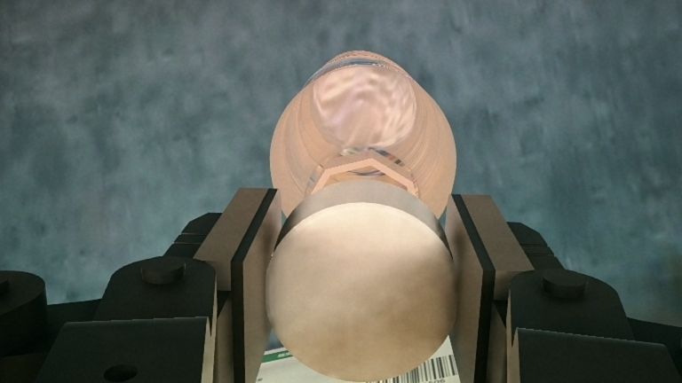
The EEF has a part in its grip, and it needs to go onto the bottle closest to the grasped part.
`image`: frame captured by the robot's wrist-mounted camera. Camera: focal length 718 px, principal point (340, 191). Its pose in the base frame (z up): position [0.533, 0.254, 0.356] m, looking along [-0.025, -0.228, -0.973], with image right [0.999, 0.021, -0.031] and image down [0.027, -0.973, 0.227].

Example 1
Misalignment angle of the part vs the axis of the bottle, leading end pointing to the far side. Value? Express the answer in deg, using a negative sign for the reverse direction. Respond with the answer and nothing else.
-3
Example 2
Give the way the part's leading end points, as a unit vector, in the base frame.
[0.00, 0.06, -1.00]
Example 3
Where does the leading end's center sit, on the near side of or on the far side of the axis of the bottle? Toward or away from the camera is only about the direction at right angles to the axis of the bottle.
Far side
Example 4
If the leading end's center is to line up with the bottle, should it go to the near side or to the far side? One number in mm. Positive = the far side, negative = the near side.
-1.6
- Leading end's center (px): (361, 264)
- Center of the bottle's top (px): (362, 217)
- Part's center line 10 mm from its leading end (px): (361, 287)
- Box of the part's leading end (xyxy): [274, 179, 450, 342]
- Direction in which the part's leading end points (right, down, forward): [0.03, -0.28, 0.96]
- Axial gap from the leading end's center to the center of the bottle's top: 24.5 mm
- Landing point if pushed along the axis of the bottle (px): (362, 225)
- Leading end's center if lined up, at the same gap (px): (362, 255)
